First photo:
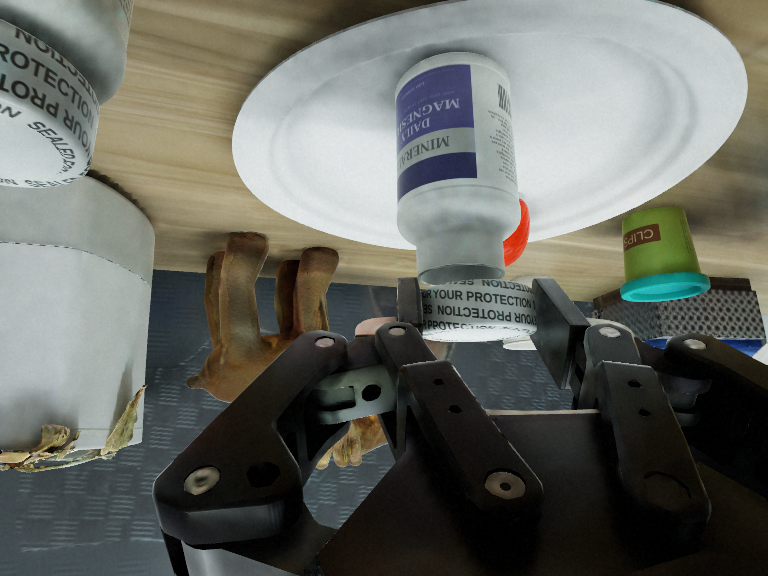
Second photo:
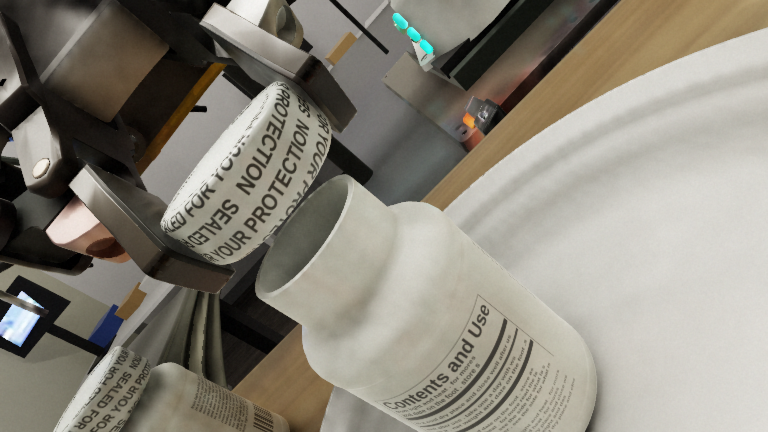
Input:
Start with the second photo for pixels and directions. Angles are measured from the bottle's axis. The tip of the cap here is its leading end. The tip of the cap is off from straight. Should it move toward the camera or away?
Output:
toward
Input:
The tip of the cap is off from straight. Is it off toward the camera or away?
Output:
away
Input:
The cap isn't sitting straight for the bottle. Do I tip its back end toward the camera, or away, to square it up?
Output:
Away
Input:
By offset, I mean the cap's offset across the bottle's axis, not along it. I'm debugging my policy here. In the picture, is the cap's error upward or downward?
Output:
Upward
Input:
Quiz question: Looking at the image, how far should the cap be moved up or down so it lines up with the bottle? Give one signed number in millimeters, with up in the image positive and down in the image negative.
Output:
-4 mm
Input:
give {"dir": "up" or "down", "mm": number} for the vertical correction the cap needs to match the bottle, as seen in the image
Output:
{"dir": "down", "mm": 4}
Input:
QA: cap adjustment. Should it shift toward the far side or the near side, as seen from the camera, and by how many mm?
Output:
Near side, 8 mm
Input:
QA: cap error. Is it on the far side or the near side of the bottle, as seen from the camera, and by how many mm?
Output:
Far side, 8 mm
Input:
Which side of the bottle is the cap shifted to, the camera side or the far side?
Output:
The far side, 8 mm.
